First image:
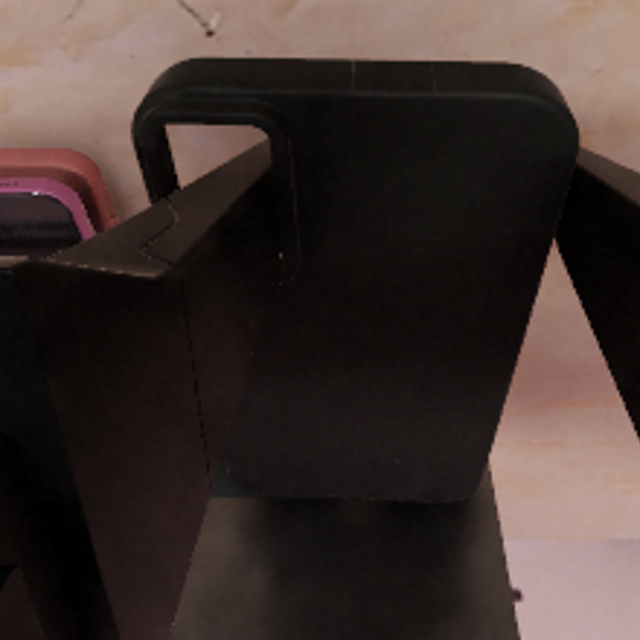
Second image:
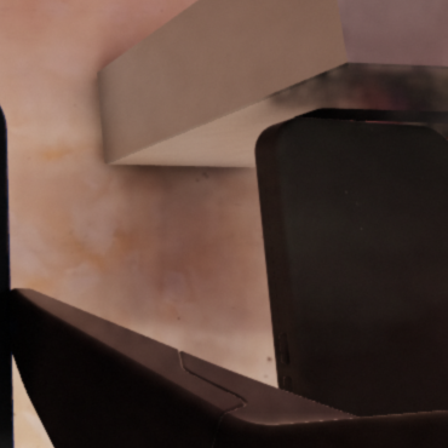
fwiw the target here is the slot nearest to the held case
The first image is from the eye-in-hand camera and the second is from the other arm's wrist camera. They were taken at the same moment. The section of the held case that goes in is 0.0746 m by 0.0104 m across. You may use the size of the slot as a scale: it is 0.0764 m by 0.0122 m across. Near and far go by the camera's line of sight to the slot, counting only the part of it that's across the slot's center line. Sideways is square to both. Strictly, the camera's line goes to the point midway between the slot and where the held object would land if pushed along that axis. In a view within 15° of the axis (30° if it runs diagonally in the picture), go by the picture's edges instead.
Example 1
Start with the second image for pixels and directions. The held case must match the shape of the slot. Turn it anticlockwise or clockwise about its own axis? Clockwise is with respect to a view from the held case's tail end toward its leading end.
anticlockwise
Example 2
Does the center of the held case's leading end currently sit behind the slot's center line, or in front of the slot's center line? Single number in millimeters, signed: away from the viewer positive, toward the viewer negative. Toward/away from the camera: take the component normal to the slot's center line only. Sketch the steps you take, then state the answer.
The second image: leading end at (350, 124), slot at (395, 116)
The first image: leading end at (353, 480), slot at (282, 476)
Let g be the gap along the axis, d the offset away from the second image's camera, and s the offset to the right in the second image
s ≈ -12.1 mm
In the second image it looks 0.2 mm out along the axis: 0.97 g + 0.23 d = 0.2
In the first image it looks -8.5 mm out along the axis: 0.37 g + 0.8 d - 0.47 s = -8.5
Solving: g = 5.0 mm, d = -20.0 mm
Answer: -20.0
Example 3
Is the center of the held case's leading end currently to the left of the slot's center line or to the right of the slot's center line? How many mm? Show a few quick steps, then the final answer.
Leading end at (350, 124), slot at (395, 116)
Gap along the axis ≈ 5.0 mm
Pushed straight in, it lands at (348, 111)
Its miss has a component of 45.5 px to the left
Scale that way ≈ 3.78 px/mm
Offset = 45.5 / 3.78 = 12.0 mm
Answer: 12.0 mm left
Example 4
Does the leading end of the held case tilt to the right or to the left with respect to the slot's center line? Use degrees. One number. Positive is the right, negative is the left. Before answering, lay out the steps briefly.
Leading end at (350, 124)
50 mm back along its center line: (368, 256)
If it were straight, that would be at (372, 256)
The difference has a component of 4.0 px to the left
At about 3.93 px/mm, that's 4.0 / 3.93 = 1.0 mm
Its tail end leans asin(1.0 / 50) = 1° that way, so its leading end points to the right
Answer: +1
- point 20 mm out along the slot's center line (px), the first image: (275, 447)
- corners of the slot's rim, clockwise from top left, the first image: (170, 454), (399, 455), (402, 499), (159, 497)
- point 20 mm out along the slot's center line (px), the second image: (404, 166)
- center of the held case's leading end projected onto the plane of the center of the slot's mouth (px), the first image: (354, 487)
